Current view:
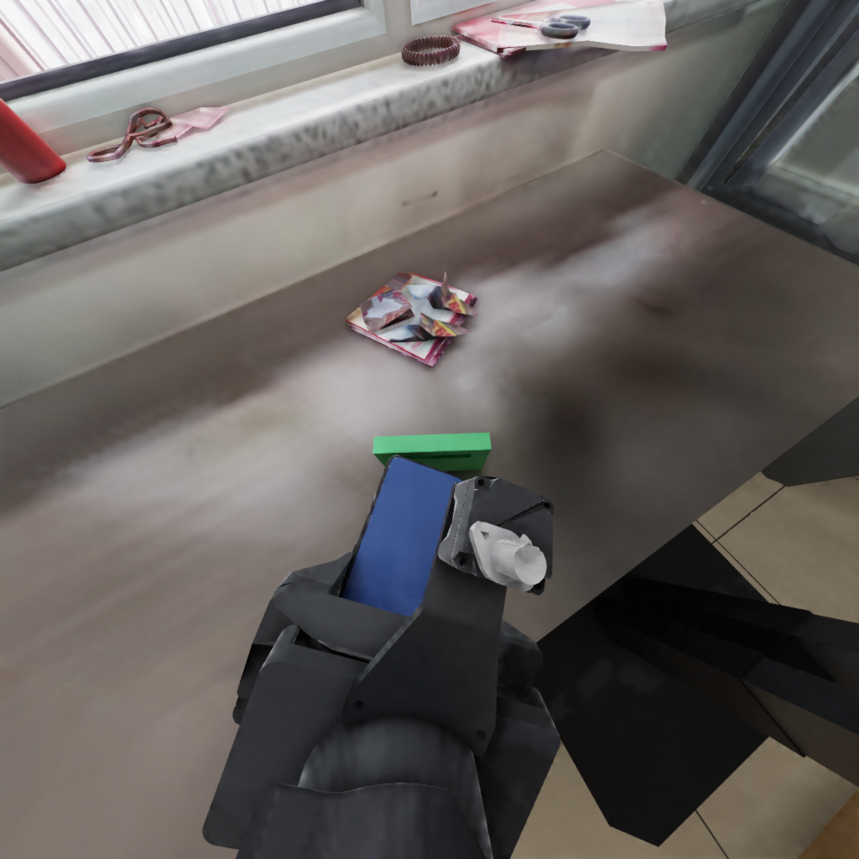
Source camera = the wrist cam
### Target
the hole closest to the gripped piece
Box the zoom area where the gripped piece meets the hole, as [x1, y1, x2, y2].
[310, 410, 570, 670]
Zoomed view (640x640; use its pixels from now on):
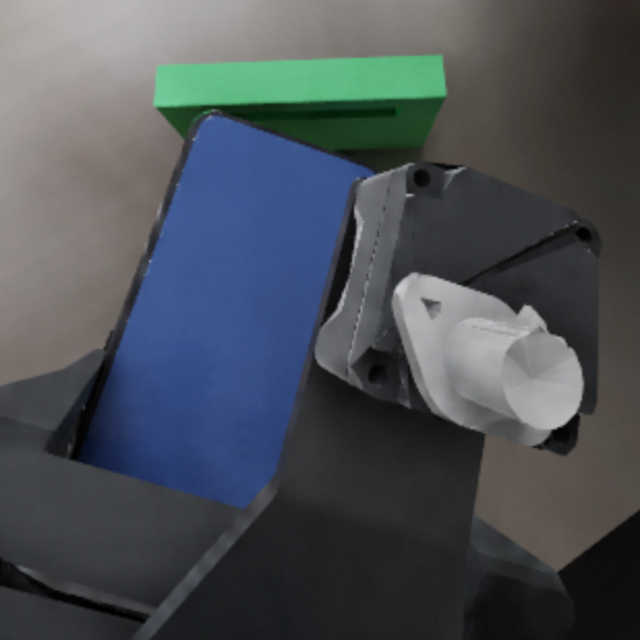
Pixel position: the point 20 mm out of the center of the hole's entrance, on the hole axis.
(302, 166)
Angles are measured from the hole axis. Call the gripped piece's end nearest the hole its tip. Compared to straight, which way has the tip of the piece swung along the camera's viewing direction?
Away from the camera
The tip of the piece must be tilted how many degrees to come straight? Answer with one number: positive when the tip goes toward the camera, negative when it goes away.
+10°
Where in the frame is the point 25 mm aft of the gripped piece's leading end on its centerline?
(277, 202)
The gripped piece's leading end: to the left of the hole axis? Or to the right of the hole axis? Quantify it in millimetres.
2.9 mm left
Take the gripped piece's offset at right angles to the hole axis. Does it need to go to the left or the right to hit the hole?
right
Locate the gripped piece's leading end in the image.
(294, 139)
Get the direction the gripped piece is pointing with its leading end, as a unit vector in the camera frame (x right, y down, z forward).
[0.24, -0.81, 0.54]
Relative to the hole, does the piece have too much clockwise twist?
Yes.
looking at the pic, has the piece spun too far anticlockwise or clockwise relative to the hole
clockwise
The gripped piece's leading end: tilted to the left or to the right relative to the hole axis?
Right
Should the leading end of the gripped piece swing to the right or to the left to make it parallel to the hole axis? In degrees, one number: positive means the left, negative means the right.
14
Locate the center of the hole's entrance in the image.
(302, 115)
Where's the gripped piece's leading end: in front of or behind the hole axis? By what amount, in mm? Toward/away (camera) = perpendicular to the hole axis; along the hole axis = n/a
Hard to tell from this view: somewhere between 18.0 mm in front and 6.0 mm in front. I'd look again from closer, or from another side.
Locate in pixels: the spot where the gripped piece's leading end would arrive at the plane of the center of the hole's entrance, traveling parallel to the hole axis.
(294, 108)
